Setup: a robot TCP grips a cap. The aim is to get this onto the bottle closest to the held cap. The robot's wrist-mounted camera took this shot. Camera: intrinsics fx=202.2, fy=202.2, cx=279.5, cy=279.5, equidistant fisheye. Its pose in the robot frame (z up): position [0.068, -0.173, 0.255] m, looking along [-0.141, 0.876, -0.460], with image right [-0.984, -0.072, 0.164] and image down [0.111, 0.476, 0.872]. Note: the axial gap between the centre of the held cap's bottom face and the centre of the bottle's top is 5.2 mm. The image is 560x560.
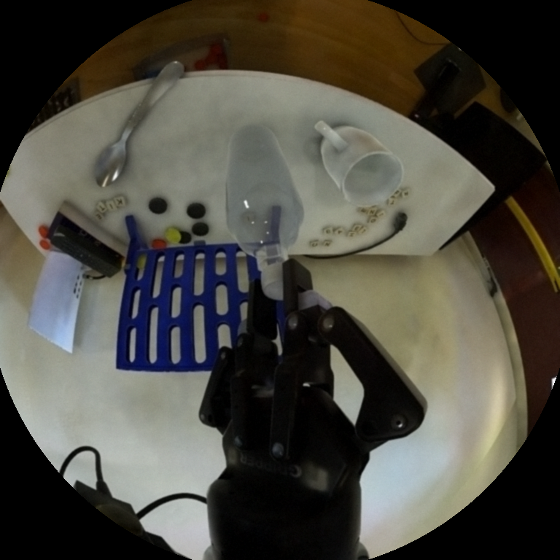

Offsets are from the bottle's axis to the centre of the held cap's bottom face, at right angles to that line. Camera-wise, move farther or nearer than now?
Nearer
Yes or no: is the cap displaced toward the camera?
No
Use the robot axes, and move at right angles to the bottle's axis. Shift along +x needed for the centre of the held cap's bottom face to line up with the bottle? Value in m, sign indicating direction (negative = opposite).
0.0052
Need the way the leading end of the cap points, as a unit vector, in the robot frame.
[-0.13, 0.12, -0.98]
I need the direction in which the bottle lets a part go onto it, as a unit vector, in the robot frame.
[0.00, 0.00, -1.00]
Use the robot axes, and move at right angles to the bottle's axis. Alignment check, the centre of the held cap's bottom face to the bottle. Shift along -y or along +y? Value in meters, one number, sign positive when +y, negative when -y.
-0.0063
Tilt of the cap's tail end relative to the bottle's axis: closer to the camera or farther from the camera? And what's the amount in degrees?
8° closer
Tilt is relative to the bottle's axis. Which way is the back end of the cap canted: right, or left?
It's canted left.
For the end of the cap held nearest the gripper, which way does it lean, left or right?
left
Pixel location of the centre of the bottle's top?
(273, 264)
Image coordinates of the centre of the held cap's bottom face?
(281, 275)
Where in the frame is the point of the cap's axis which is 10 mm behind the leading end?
(281, 287)
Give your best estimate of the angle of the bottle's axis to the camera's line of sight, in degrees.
58
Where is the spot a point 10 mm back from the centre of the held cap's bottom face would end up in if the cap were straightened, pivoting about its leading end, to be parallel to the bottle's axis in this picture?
(283, 288)
